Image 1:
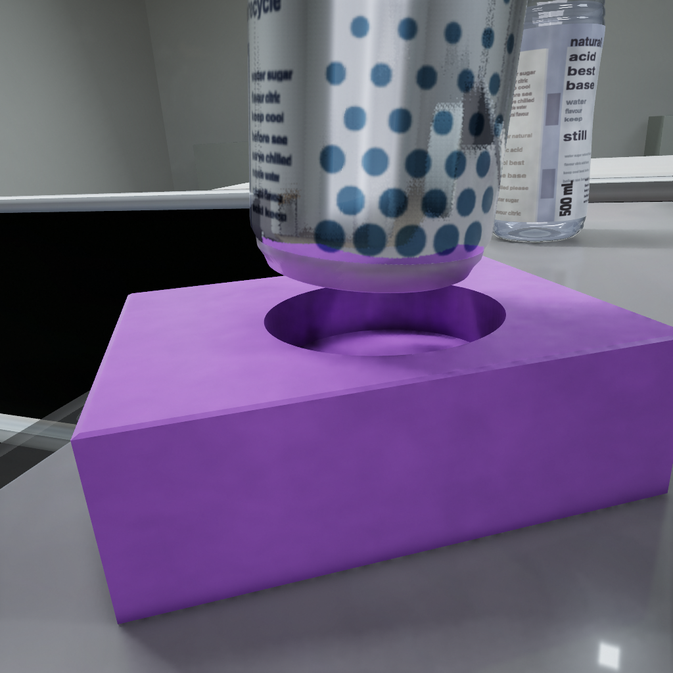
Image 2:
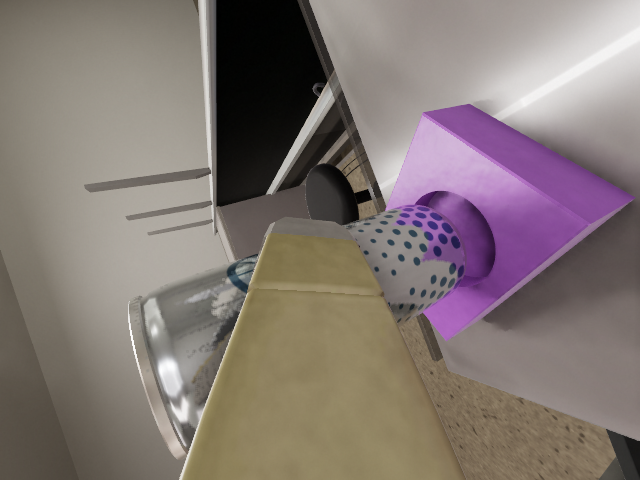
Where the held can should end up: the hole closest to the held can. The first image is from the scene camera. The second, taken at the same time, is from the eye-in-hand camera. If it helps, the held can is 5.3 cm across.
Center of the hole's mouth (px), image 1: (382, 310)
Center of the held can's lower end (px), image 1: (367, 265)
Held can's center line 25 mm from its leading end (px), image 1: (375, 150)
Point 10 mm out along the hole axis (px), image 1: (381, 269)
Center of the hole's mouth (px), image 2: (445, 239)
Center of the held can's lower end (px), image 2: (427, 247)
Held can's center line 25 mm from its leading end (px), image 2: (395, 262)
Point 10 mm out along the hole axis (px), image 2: (432, 245)
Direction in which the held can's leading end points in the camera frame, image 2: [0.83, -0.29, 0.48]
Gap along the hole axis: 0.011 m
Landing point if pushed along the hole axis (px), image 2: (441, 241)
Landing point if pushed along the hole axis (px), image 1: (369, 310)
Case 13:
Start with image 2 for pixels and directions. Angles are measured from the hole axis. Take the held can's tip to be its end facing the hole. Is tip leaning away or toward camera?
away
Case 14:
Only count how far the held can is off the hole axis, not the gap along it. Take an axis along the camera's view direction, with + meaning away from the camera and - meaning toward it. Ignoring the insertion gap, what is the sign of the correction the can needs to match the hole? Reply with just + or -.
-
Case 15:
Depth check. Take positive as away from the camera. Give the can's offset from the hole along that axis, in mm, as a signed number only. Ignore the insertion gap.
+3
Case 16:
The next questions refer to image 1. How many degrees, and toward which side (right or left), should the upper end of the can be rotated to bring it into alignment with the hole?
6° to the left
